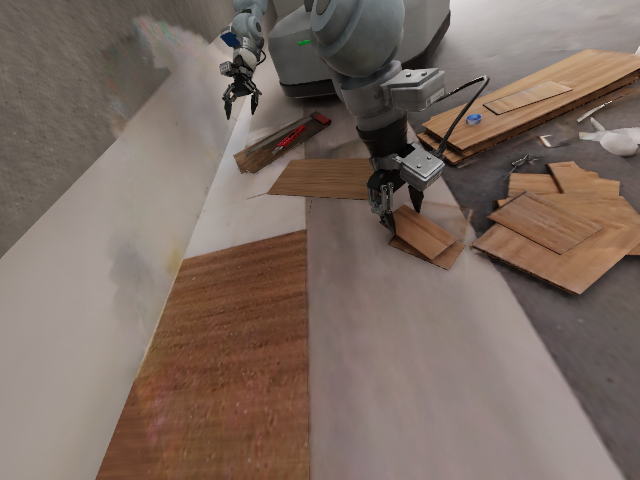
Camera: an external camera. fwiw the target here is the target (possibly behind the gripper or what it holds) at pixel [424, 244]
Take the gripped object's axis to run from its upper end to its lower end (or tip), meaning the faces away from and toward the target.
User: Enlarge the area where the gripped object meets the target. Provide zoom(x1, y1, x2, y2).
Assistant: zoom(360, 170, 530, 340)
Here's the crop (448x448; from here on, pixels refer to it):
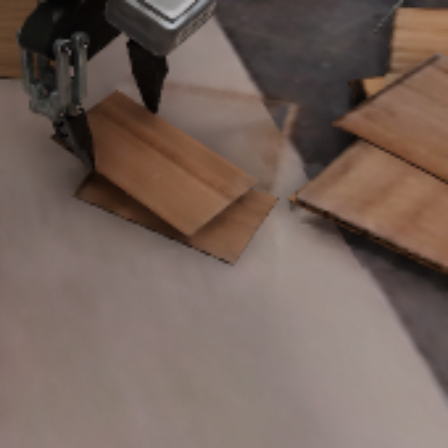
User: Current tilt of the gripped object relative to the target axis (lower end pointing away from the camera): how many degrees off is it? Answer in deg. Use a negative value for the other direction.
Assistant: +7
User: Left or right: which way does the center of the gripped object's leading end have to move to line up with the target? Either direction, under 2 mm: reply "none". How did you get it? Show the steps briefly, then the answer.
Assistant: Lower end at (149, 159), target at (168, 196)
Gap along the axis ≈ 18.4 mm
Pushed straight on, it lands at (150, 176)
Its miss has a component of 18.1 px left
Scale that way ≈ 1.55 px/mm
Offset = 18.1 / 1.55 = 11.7 mm
Final answer: Right
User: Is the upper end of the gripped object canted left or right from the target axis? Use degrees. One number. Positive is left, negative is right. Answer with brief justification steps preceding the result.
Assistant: Lower end at (149, 159)
10 mm back along its center line: (151, 151)
If it were straight, that would be at (149, 149)
The difference has a component of 2.6 px right
At about 1.59 px/mm, that's 2.6 / 1.59 = 1.6 mm
Its upper end leans asin(1.6 / 10) = 9° that way, so its lower end points left
Final answer: -9
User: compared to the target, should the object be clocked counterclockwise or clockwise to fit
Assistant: counterclockwise
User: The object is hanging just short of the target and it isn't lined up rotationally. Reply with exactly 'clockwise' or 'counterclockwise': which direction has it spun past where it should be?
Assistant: clockwise
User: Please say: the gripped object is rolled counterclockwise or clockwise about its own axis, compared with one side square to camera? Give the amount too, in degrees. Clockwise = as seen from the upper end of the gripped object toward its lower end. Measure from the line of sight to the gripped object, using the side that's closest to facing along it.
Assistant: Clockwise, 27°
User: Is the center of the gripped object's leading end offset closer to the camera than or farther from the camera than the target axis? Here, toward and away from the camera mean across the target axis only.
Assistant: Farther
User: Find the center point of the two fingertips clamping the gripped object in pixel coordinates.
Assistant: (122, 142)
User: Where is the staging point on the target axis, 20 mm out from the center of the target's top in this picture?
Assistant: (168, 177)
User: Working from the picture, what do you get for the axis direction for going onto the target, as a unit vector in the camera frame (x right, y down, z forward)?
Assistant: [0.29, 0.63, 0.72]
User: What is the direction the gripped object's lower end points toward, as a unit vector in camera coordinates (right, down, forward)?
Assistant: [0.16, 0.52, 0.84]
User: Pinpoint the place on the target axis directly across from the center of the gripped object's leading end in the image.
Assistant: (168, 178)
